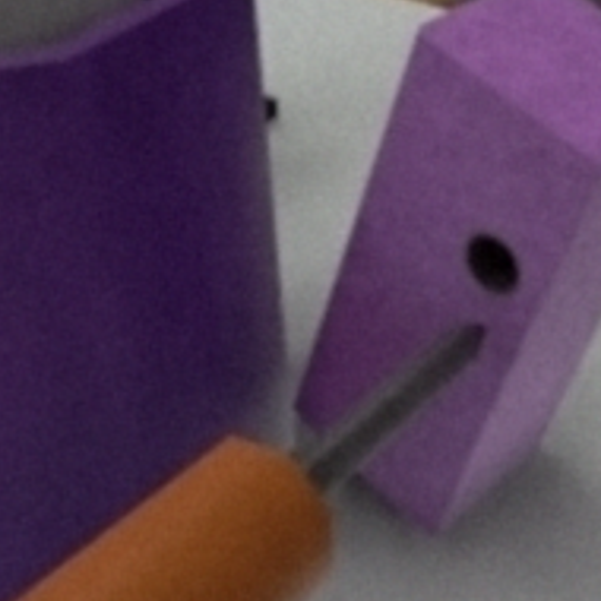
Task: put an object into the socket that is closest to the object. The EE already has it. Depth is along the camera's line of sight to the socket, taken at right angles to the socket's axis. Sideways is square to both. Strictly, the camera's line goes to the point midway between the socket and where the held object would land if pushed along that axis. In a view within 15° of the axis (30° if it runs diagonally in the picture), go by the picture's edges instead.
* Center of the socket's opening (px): [492, 264]
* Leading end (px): [480, 328]
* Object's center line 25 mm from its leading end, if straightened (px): [344, 429]
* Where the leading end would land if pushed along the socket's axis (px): [488, 322]
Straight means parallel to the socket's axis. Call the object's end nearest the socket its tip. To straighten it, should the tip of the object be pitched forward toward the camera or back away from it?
The tip should be pitched forward toward the camera.
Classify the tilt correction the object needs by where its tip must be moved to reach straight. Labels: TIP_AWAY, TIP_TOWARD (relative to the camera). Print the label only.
TIP_TOWARD
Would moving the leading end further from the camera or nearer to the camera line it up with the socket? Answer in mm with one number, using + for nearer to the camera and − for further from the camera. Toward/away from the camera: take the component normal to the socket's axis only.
6.4
